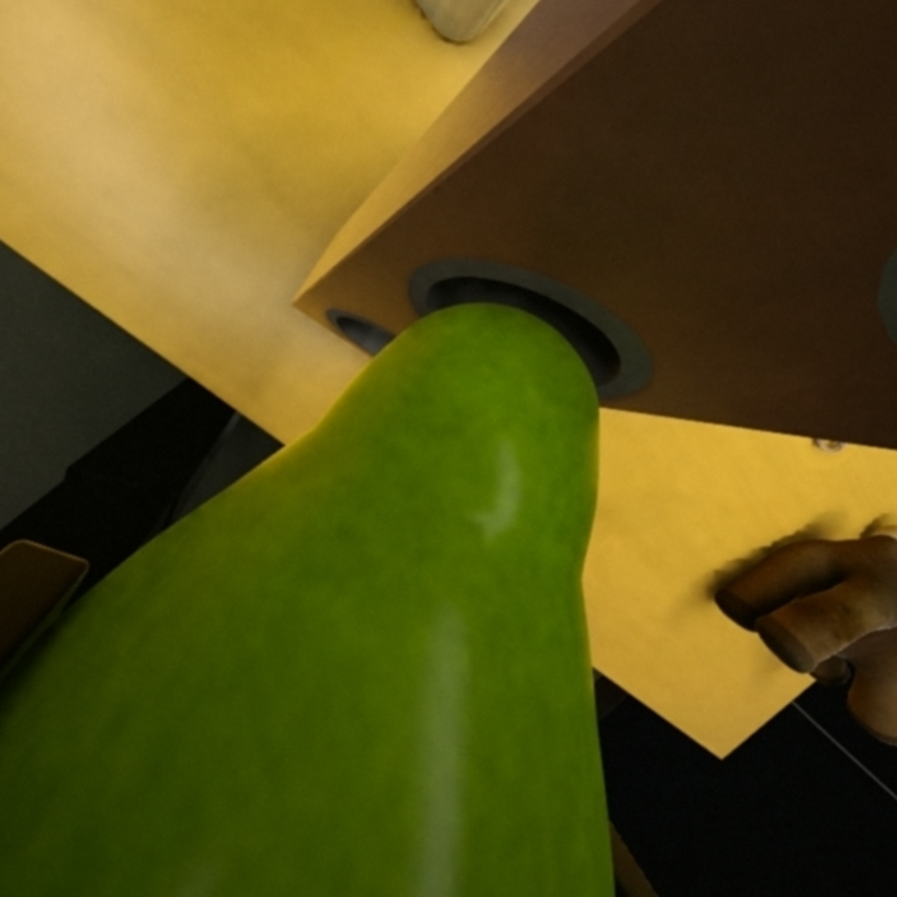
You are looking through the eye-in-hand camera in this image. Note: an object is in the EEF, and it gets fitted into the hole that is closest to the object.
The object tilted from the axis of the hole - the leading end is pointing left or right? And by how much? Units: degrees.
0 degrees
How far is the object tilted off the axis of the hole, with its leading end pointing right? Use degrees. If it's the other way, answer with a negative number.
0
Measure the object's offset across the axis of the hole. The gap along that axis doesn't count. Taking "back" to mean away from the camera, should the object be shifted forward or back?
back
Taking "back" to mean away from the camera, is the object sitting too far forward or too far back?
too far forward
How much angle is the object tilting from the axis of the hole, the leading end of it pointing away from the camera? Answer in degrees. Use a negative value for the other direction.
0
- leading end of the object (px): (518, 326)
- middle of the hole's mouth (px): (512, 339)
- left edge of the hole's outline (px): (425, 302)
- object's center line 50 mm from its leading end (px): (354, 661)
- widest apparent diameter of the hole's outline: 207 px
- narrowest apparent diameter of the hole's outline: 85 px
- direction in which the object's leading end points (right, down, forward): [0.47, -0.86, 0.19]
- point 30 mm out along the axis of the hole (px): (439, 485)
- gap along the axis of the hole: 0.33 cm
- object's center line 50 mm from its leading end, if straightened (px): (351, 660)
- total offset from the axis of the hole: 1.34 cm
